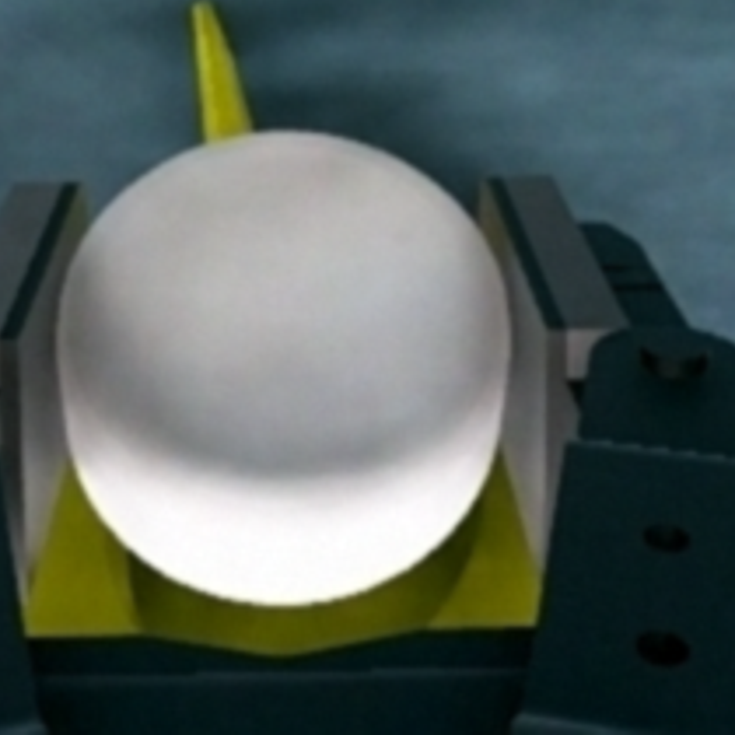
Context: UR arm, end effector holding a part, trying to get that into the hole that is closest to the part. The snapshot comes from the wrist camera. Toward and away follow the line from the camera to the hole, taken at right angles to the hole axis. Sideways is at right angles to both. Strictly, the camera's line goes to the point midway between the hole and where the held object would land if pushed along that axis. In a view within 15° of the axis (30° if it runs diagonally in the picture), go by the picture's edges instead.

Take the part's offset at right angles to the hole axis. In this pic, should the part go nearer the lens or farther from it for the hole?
Farther
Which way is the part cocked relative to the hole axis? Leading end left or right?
Left
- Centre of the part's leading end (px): (283, 385)
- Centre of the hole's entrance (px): (290, 482)
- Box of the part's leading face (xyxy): [66, 209, 500, 605]
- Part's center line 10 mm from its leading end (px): (284, 324)
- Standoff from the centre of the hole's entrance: 25 mm
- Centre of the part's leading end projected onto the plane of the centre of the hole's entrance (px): (337, 497)
